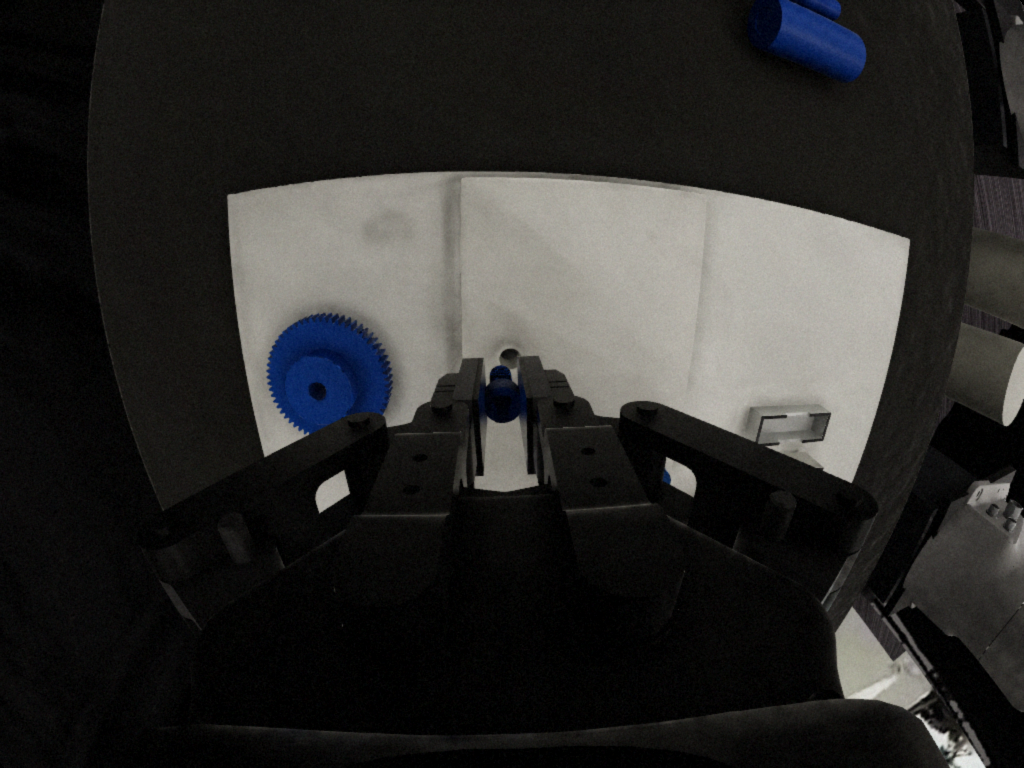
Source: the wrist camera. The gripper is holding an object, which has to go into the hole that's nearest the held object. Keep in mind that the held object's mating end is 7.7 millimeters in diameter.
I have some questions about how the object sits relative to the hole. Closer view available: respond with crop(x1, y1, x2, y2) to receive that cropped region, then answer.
crop(430, 320, 530, 420)
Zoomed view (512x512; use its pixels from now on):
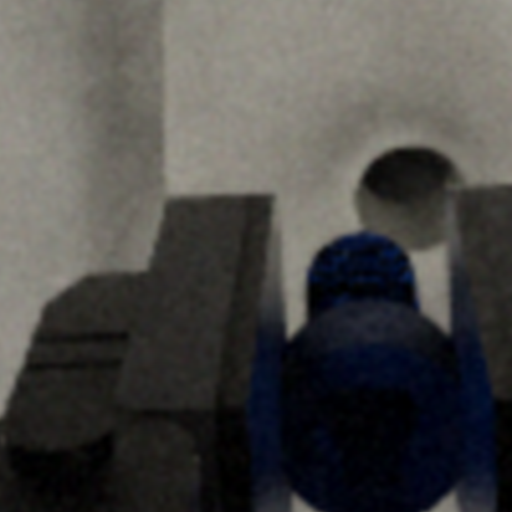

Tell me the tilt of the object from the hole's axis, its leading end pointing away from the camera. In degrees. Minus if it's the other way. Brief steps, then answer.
If it were straight, the object would be seen about 20° from end-on
It's seen about 21° from end-on
Its rear end leans 21 - 20 = 1° farther from the camera, so its leading end points closer to the camera
=> -1

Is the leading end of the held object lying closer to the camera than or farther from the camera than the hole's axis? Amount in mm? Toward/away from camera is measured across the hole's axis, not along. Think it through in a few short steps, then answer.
Leading end at [360, 283], hole at [411, 200]
Gap along the axis ≈ 27.5 mm
Pushed straight in, it lands at [349, 168]
Its miss has a component of 39.8 px closer to the camera
Scale that way ≈ 11.58 px/mm
Offset = 39.8 / 11.58 = 3.4 mm
=> 3.4 mm closer

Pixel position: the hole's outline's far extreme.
[418, 251]

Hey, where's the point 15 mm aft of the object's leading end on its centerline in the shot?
[367, 364]

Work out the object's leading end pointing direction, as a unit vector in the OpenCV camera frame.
[-0.05, -0.37, 0.93]

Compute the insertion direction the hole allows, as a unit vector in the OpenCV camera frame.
[-0.06, -0.36, 0.93]

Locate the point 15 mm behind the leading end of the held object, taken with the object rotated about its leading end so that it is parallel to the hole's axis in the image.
[368, 362]
